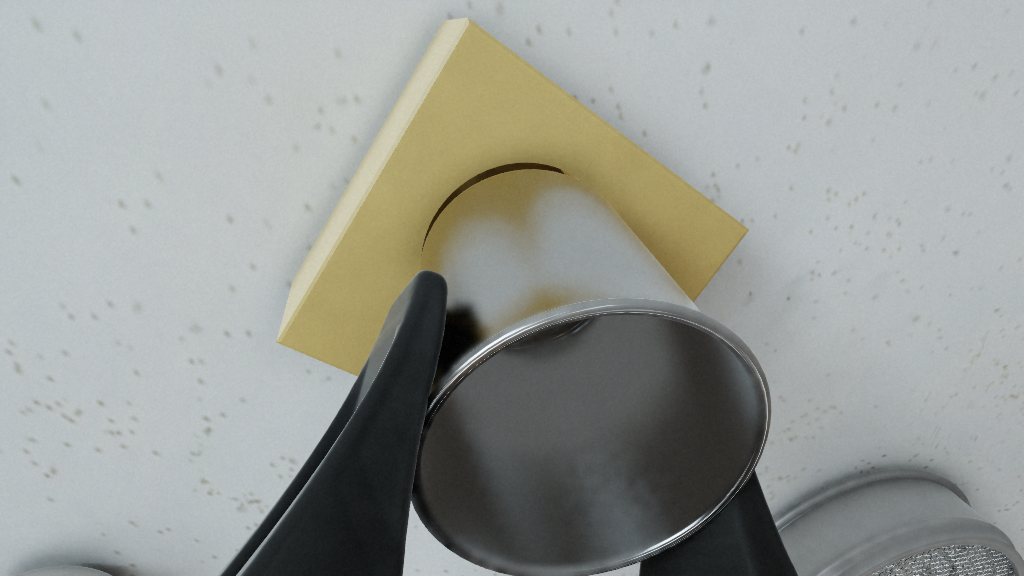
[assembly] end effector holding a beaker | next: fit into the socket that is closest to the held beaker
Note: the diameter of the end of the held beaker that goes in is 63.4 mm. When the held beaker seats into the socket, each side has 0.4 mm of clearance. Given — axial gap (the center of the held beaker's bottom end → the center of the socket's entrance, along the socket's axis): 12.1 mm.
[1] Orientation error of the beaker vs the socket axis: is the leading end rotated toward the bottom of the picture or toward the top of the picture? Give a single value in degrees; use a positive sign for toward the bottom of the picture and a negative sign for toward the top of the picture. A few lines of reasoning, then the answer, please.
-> Leading end at (523, 265)
50 mm back along its center line: (559, 364)
If it were straight, that would be at (578, 343)
The difference has a component of 20.5 px toward the bottom of the picture
At about 3.8 px/mm, that's 20.5 / 3.8 = 5.4 mm
Its back end leans asin(5.4 / 50) = 6° that way, so its leading end points toward the top of the picture
Answer: -6

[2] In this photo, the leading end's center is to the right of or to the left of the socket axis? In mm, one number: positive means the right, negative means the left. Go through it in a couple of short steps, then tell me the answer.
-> Leading end at (523, 265), socket at (520, 261)
Gap along the axis ≈ 12.1 mm
Pushed straight in, it lands at (514, 251)
Its miss has a component of 6.2 px to the left
Scale that way ≈ 3.01 px/mm
Offset = 6.2 / 3.01 = 2.1 mm
Answer: -2.1

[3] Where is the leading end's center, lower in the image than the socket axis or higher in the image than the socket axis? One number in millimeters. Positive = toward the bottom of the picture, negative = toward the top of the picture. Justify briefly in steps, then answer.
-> Leading end at (523, 265), socket at (520, 261)
Gap along the axis ≈ 12.1 mm
Pushed straight in, it lands at (514, 251)
Its miss has a component of 10.3 px toward the top of the picture
Scale that way ≈ 2.89 px/mm
Offset = 10.3 / 2.89 = 3.6 mm
Answer: -3.6

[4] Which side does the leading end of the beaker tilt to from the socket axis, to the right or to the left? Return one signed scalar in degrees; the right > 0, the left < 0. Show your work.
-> Leading end at (523, 265)
50 mm back along its center line: (559, 364)
If it were straight, that would be at (578, 343)
The difference has a component of 17.2 px to the left
At about 4.18 px/mm, that's 17.2 / 4.18 = 4.1 mm
Its back end leans asin(4.1 / 50) = 5° that way, so its leading end points to the right
Answer: 5

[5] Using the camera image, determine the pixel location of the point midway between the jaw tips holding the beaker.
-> (569, 352)

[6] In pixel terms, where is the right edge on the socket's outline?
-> (612, 253)

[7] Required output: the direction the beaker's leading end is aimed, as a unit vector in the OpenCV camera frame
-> [-0.15, -0.49, 0.86]

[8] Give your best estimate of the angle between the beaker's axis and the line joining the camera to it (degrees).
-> 29°

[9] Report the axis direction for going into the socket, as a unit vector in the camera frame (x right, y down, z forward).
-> [-0.23, -0.39, 0.89]

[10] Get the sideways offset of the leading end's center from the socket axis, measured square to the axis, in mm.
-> 4.1 mm
